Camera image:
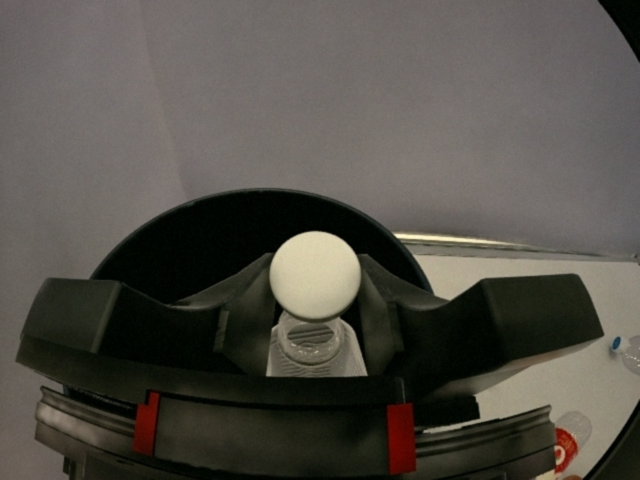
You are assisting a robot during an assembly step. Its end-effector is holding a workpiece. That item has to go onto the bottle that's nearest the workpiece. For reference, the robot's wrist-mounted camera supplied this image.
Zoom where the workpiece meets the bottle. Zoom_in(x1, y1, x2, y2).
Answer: zoom_in(240, 230, 410, 400)
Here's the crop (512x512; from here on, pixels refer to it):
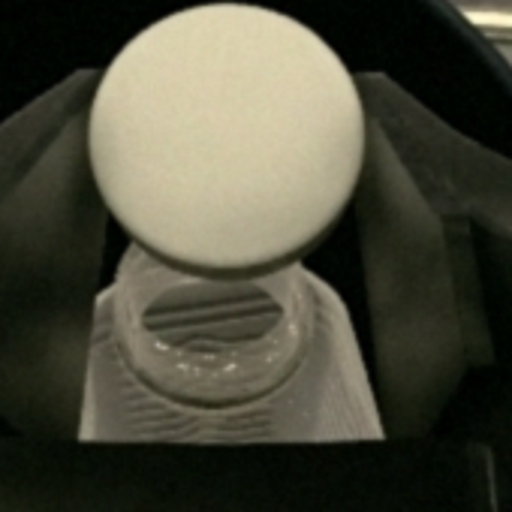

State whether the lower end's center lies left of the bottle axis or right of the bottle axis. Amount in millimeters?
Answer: 3.9 mm right

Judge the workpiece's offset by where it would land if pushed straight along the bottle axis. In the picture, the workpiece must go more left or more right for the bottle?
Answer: More left
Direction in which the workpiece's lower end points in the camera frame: [0.01, 0.39, 0.92]

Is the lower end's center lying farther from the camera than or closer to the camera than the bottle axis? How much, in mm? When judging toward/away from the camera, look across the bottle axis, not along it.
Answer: 1.9 mm closer

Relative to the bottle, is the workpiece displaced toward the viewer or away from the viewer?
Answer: Toward the viewer
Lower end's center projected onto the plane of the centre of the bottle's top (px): (231, 285)
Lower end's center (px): (228, 152)
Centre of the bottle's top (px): (210, 277)
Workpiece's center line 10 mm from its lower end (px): (226, 134)
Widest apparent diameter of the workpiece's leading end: 259 px
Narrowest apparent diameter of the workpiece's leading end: 248 px

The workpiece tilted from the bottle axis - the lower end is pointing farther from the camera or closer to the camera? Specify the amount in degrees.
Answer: 23.5° farther
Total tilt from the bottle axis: 23.6°
